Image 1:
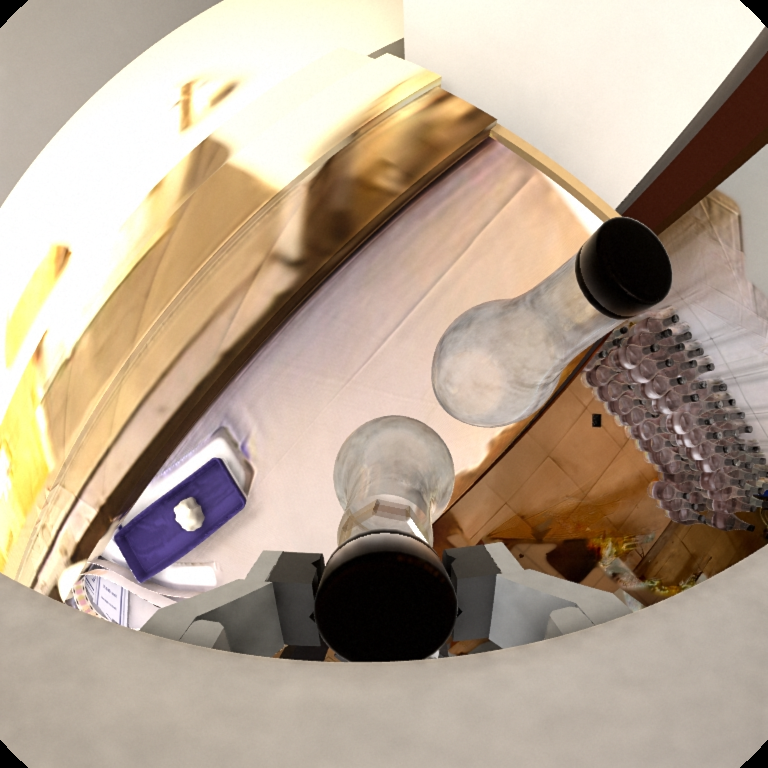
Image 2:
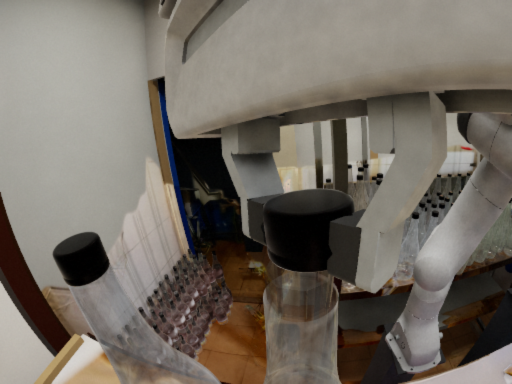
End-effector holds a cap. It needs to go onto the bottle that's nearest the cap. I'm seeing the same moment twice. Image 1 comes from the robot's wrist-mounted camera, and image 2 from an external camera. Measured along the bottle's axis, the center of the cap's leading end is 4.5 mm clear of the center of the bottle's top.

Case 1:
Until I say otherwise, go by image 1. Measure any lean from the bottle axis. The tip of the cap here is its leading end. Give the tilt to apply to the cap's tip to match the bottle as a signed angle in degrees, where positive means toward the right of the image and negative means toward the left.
+5°
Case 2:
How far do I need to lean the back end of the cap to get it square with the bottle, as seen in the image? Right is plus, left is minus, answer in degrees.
-5°
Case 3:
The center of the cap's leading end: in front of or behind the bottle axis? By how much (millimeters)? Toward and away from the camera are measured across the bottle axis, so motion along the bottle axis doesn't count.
Behind, 6.0 mm
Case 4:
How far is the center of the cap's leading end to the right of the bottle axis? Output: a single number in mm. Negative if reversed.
1.6
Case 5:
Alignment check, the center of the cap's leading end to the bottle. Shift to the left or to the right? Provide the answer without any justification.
Left
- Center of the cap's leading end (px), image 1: (384, 583)
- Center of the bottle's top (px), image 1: (382, 555)
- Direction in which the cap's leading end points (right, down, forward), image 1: [-0.02, 0.11, 0.99]
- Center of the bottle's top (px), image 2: (300, 267)
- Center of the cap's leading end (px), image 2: (311, 248)
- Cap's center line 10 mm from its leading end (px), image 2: (309, 221)
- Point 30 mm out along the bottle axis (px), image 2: (296, 181)
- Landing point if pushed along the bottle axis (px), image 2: (311, 258)
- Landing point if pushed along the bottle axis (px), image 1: (385, 576)
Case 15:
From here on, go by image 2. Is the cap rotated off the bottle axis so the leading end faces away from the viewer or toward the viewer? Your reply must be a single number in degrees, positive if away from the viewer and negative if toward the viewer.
-4
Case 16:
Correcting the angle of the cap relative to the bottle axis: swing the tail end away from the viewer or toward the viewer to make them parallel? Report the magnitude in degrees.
Toward, 4°
